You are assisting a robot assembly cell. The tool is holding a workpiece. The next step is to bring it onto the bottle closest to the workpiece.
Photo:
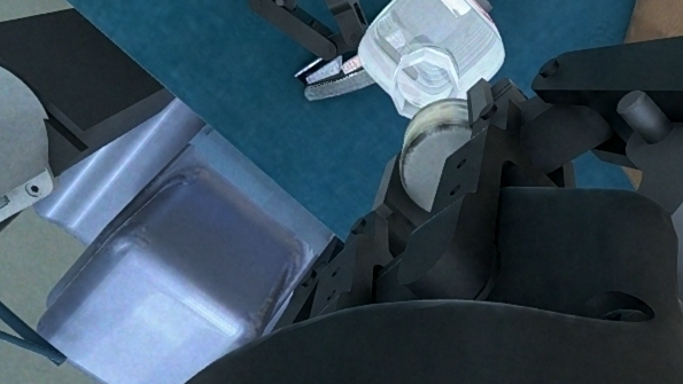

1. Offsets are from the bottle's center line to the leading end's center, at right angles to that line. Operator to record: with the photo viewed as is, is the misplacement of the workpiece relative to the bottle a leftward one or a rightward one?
Rightward
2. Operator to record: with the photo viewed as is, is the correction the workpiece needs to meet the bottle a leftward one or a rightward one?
Leftward
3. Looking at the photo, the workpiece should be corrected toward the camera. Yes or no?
Yes
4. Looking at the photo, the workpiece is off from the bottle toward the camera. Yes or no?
No
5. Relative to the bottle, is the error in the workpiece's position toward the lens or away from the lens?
Away from the lens
